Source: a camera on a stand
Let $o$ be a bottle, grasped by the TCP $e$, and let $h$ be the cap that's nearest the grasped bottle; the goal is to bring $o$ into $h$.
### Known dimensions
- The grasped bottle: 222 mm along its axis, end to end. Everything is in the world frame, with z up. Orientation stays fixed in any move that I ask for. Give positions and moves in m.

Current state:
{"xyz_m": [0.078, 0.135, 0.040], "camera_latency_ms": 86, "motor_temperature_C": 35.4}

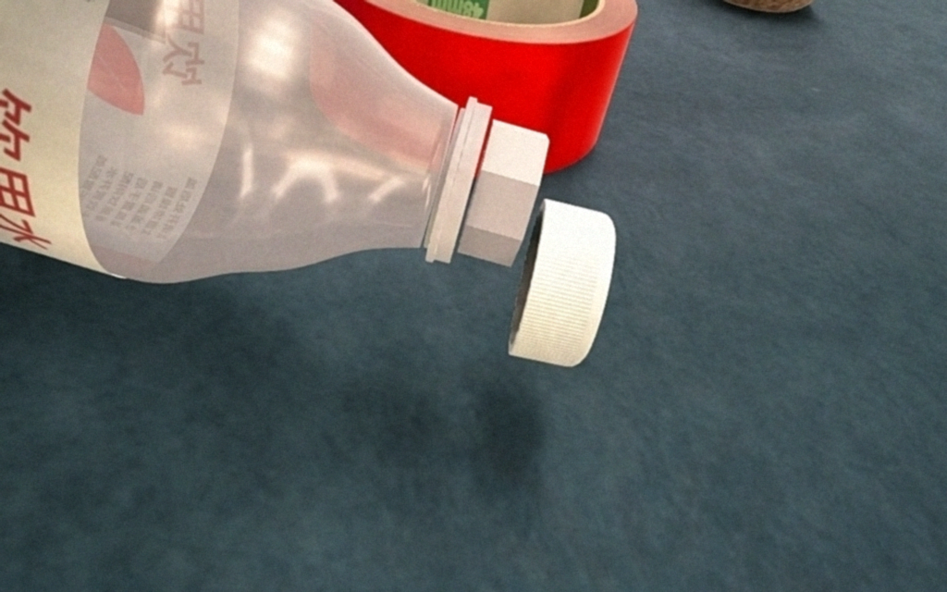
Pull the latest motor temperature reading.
35.4 C
